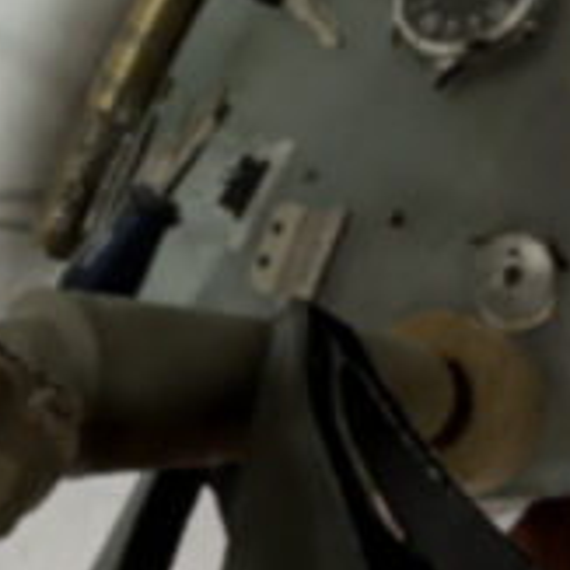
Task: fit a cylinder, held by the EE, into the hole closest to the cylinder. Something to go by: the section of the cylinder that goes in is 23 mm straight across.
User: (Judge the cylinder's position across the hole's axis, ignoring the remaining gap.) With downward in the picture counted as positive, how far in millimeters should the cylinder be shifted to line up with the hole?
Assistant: +2 mm
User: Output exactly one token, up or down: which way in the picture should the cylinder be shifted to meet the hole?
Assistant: down
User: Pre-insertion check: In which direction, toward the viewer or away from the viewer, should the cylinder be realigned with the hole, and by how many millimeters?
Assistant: Toward the viewer, 2 mm
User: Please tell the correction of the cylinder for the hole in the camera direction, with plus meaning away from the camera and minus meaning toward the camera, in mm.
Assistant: -2 mm
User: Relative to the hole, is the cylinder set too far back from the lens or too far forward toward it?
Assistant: Too far back from the lens, 2 mm.
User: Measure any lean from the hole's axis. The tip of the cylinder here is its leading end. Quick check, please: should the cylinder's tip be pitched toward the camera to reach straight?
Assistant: Yes
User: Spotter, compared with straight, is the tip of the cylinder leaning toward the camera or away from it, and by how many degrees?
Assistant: Away from the camera, 7.9°
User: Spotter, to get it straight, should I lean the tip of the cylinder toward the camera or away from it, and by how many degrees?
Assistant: Toward the camera, 7.9°
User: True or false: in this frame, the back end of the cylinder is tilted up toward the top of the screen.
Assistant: False
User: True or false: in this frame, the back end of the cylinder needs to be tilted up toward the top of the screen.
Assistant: True
